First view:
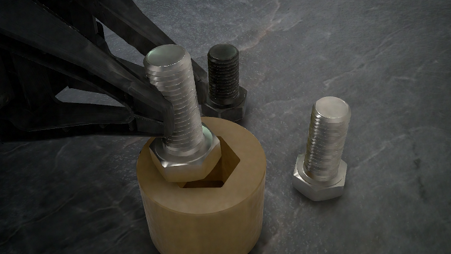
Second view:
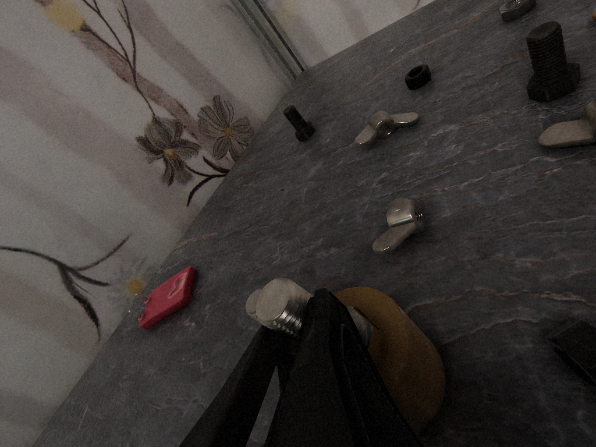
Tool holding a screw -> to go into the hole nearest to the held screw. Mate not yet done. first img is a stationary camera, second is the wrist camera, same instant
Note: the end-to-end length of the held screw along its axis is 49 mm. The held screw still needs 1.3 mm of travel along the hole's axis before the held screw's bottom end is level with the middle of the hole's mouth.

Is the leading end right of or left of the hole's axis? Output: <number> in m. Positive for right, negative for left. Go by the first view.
-0.005
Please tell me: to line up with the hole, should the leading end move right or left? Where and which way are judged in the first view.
right
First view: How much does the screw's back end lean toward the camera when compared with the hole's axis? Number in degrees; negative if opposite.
-4
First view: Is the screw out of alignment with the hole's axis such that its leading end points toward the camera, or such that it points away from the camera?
toward
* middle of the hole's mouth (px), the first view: (201, 160)
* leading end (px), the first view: (187, 160)
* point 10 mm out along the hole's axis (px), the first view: (200, 143)
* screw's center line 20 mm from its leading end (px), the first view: (179, 122)
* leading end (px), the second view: (352, 347)
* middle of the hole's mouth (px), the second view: (345, 341)
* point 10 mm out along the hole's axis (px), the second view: (332, 331)
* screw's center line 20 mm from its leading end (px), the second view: (325, 330)
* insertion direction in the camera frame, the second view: [0.59, 0.61, 0.53]
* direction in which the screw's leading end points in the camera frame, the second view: [0.60, 0.53, 0.60]
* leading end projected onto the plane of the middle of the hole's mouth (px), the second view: (354, 349)
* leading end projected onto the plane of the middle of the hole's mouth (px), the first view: (187, 162)
